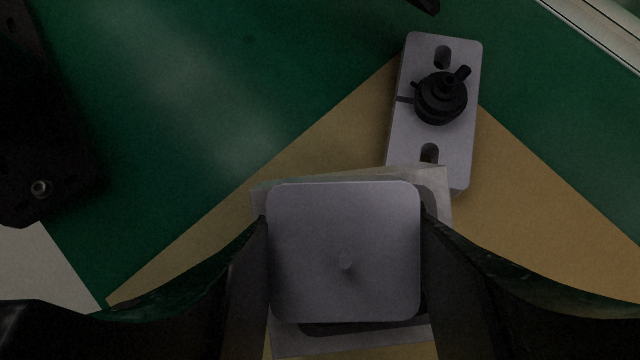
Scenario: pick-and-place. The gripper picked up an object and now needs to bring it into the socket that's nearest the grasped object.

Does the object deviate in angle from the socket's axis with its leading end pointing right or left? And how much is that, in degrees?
right, 1 degree
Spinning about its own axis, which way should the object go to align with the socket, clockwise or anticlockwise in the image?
It should go anticlockwise.
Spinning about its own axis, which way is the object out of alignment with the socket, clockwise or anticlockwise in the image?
It's out clockwise.
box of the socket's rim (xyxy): [292, 193, 436, 329]
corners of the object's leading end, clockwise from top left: (272, 177), (408, 174), (408, 297), (277, 300)
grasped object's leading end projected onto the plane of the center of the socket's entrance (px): (340, 235)
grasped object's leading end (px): (341, 238)
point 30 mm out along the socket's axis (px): (375, 288)
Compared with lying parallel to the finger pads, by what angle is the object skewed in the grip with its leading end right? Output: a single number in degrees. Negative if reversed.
0
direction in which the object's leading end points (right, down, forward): [0.02, -0.10, 0.99]
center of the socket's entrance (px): (365, 262)
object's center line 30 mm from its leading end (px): (345, 261)
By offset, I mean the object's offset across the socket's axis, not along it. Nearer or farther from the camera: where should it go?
farther
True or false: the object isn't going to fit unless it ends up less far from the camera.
False
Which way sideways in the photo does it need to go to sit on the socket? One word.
right
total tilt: 1 degree
